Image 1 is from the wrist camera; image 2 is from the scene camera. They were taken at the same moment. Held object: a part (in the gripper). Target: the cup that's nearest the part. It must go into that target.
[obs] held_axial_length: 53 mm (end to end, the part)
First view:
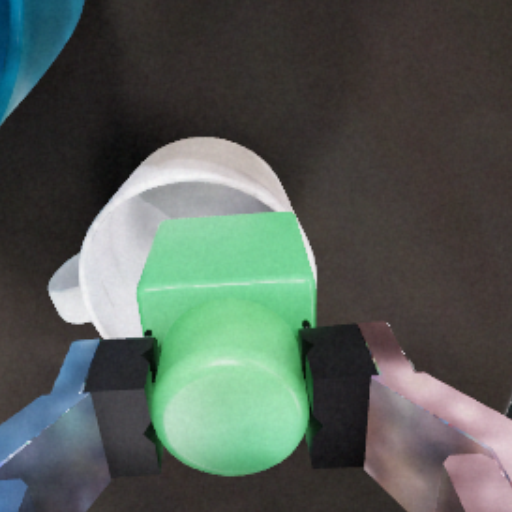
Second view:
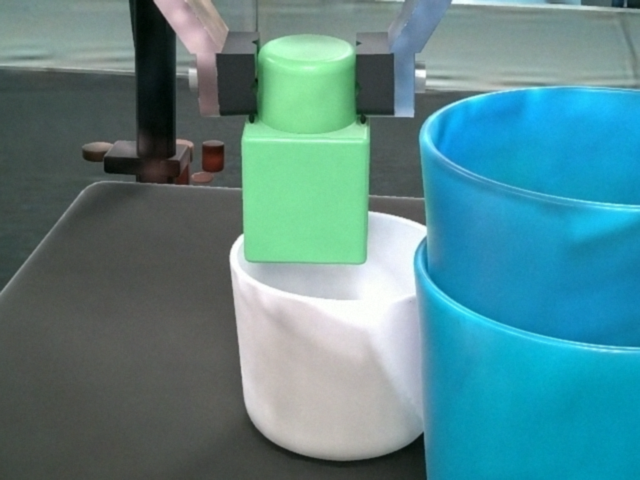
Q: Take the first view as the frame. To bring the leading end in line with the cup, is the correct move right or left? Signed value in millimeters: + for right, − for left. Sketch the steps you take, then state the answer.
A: Leading end at [230, 276], cup at [194, 289]
Gap along the axis ≈ 8.2 mm
Pushed straight in, it lands at [231, 259]
Its miss has a component of 33.6 px right
Scale that way ≈ 3.87 px/mm
Offset = 33.6 / 3.87 = 8.7 mm
Answer: -8.7
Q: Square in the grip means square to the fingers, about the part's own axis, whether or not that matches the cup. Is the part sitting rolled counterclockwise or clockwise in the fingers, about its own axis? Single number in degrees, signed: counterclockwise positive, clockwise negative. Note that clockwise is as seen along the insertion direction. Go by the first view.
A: 0
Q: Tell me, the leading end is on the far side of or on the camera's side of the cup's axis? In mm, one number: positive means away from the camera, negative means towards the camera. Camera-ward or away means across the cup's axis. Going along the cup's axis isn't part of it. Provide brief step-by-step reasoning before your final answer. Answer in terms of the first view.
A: The first view: leading end at [230, 276], cup at [194, 289]
The second view: leading end at [307, 237], cup at [345, 254]
Let g be the gap along the axis, d the offset away from the first view's camera, and s the offset to the right in the first view
s ≈ 8.7 mm
In the first view it looks -4.4 mm out along the axis: 0.53 g + 0.85 d - 0.05 s = -4.4
In the second view it looks 4.3 mm out along the axis: 0.92 g + 0.39 d + 0.06 s = 4.3
Solving: g = 8.3 mm, d = -9.8 mm
Answer: -9.8
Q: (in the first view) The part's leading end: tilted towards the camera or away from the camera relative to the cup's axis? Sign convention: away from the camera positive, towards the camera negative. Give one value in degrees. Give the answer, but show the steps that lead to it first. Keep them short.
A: If it were straight, the part would be seen about 30° from end-on
It's seen about 26° from end-on
Its back end leans 30 - 26 = 4° towards the camera, so its leading end points away from the camera
Answer: 4
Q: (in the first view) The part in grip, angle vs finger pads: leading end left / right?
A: right
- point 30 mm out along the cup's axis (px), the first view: [185, 362]
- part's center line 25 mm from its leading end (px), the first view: [230, 330]
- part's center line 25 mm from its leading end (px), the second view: [308, 151]
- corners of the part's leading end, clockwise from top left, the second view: [253, 210], [367, 213], [366, 267], [243, 264]
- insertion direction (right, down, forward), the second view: [-0.02, 0.92, 0.39]
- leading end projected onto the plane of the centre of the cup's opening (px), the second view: [307, 265]
